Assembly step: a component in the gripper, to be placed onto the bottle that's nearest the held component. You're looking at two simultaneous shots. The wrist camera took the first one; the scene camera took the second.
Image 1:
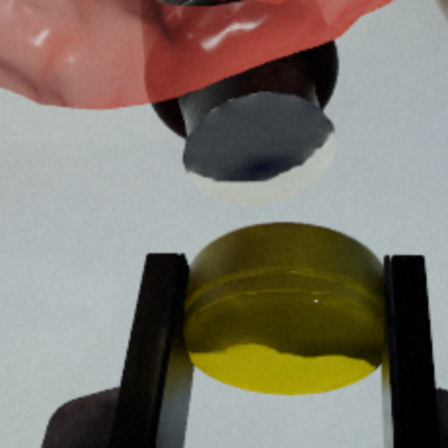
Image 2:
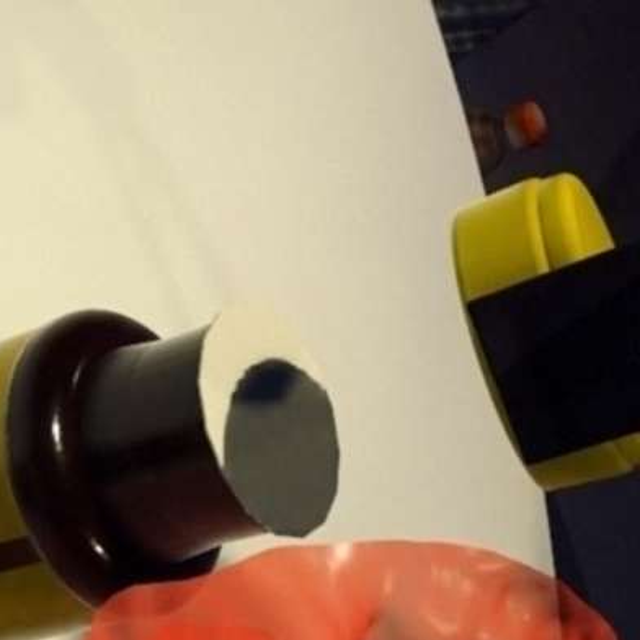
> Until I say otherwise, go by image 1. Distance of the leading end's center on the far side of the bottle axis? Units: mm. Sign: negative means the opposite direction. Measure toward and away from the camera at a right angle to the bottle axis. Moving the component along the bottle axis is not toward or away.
0.2

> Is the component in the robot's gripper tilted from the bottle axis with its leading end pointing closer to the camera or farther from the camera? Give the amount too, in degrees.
0.0°

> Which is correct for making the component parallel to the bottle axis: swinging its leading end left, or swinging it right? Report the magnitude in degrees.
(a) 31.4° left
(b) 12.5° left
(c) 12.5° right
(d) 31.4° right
b

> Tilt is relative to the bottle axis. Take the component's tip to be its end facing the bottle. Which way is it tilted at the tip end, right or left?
right
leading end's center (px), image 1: [288, 283]
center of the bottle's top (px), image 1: [261, 153]
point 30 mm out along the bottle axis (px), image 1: [283, 254]
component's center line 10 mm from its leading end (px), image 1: [286, 327]
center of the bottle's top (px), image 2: [273, 418]
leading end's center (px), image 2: [505, 348]
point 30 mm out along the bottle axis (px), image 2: [457, 364]
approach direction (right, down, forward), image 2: [-0.74, 0.22, 0.63]
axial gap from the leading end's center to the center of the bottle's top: 37.1 mm
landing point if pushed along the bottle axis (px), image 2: [274, 416]
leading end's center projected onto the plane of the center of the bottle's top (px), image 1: [259, 154]

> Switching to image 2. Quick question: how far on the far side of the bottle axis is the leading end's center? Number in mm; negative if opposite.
0.3
